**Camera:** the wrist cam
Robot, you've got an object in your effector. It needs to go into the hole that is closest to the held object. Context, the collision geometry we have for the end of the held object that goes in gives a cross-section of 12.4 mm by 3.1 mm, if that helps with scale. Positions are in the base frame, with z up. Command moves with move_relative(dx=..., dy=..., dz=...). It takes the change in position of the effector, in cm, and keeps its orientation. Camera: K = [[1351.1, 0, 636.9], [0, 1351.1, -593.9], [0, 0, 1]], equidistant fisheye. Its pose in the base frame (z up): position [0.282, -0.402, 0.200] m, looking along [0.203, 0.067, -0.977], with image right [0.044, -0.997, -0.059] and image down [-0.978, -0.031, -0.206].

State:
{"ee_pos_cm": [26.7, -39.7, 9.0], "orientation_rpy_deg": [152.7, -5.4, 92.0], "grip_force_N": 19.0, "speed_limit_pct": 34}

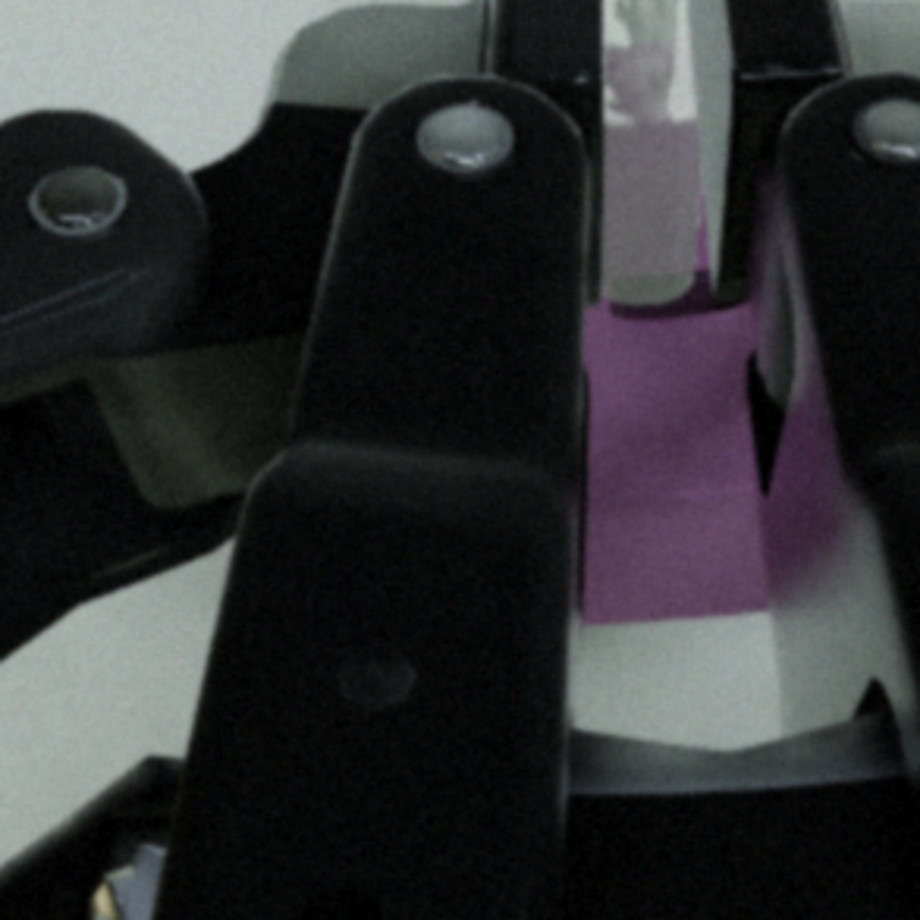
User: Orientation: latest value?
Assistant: [152.7, -5.4, 92.0]
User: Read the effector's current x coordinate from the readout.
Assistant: 26.7 cm
